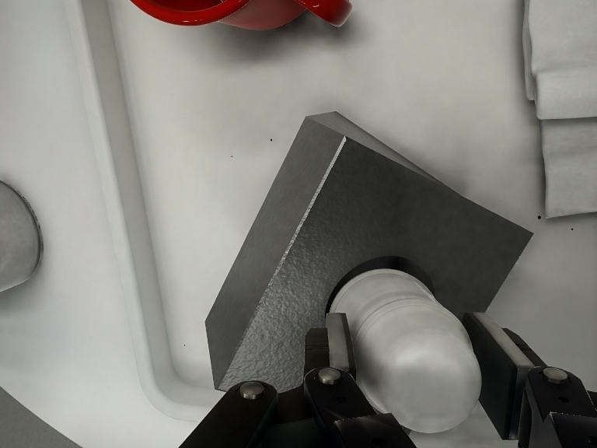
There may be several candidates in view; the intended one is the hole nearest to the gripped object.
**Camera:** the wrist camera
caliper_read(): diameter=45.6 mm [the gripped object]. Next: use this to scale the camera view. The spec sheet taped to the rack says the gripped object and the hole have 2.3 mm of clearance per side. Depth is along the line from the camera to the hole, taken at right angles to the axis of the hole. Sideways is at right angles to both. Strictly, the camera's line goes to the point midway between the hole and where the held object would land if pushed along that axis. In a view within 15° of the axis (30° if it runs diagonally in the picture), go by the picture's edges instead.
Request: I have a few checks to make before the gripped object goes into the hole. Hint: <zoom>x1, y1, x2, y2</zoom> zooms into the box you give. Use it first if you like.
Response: <zoom>257, 108, 597, 448</zoom>
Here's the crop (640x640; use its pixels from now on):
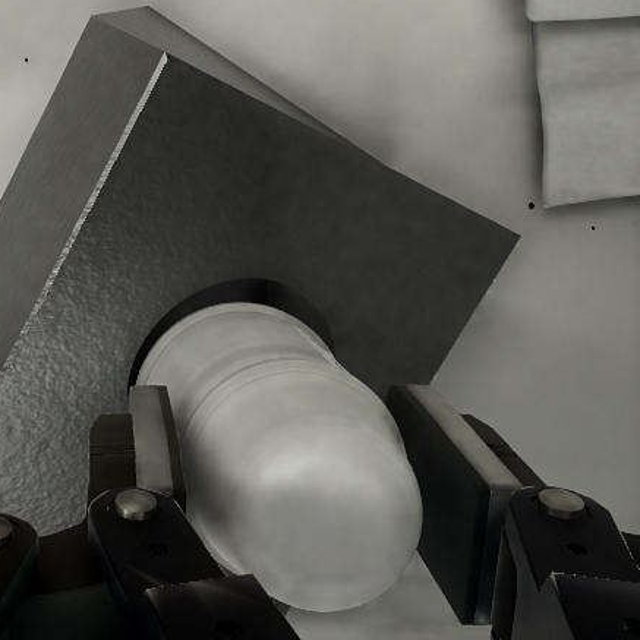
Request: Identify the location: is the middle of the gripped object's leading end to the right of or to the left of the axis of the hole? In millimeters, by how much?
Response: Left, 3 mm
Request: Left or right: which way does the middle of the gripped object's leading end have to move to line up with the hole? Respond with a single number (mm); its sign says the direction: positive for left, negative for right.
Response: -3
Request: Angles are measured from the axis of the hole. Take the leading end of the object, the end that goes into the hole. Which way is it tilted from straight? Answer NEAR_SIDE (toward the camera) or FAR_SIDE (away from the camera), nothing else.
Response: FAR_SIDE
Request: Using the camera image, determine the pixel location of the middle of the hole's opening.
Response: (233, 381)
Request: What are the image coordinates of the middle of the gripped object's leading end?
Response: (238, 407)
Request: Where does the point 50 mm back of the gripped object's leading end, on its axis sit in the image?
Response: (291, 476)
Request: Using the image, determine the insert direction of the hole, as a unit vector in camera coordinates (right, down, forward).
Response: [-0.25, -0.33, 0.91]
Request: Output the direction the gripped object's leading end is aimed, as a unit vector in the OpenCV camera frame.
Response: [0.01, -0.02, 1.00]
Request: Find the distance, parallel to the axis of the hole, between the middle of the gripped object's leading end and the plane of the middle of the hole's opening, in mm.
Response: 9 mm
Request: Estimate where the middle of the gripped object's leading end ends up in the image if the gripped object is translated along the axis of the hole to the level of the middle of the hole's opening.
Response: (222, 386)
